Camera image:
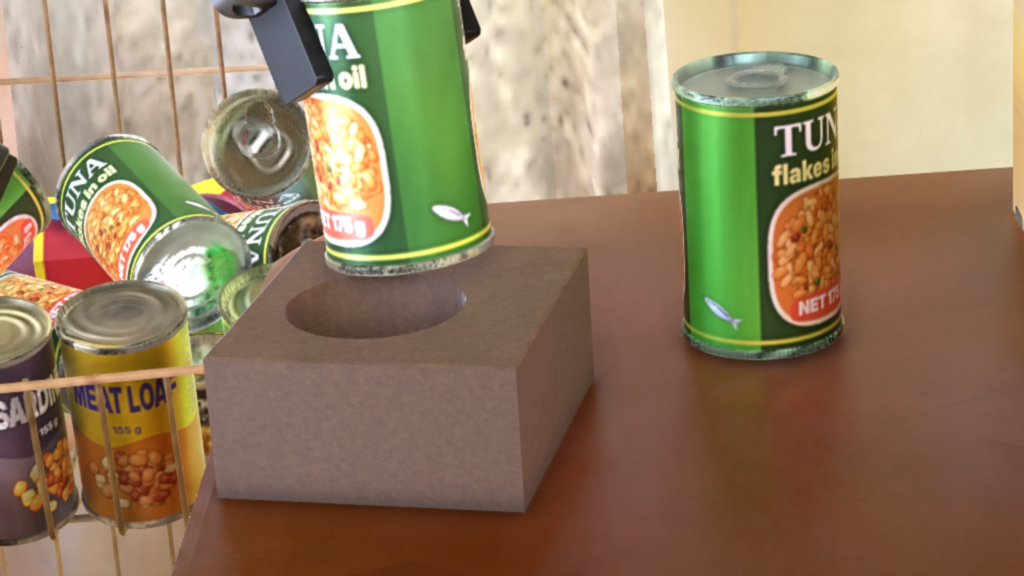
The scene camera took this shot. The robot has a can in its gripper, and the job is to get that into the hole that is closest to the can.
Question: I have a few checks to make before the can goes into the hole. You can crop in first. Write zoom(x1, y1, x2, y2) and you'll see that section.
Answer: zoom(150, 0, 620, 470)
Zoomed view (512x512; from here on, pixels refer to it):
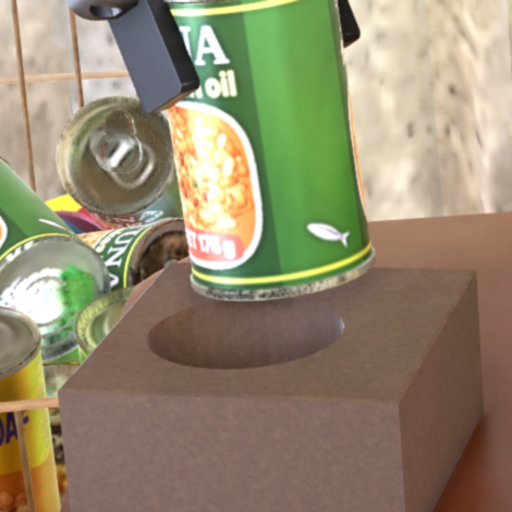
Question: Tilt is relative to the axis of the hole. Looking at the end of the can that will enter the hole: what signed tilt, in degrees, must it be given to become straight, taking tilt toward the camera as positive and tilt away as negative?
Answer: -4°
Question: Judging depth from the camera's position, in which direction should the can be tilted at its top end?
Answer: Toward the camera's position
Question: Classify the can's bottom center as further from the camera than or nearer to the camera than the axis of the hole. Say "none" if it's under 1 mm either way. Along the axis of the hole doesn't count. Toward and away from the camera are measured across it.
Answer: Further
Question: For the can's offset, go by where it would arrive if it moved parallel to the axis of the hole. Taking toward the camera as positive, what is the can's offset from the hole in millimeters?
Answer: -34.8 mm
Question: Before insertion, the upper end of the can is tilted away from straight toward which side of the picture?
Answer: Left
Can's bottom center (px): (284, 272)
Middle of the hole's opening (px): (245, 332)
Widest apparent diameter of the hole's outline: 197 px
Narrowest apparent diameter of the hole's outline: 70 px
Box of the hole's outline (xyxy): [146, 297, 343, 369]
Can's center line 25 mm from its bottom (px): (271, 189)
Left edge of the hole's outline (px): (146, 340)
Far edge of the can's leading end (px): (281, 248)
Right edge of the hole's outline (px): (343, 324)
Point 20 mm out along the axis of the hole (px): (239, 264)
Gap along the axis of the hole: 4.0 mm
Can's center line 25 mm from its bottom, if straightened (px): (277, 190)
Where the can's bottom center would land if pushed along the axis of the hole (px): (285, 285)
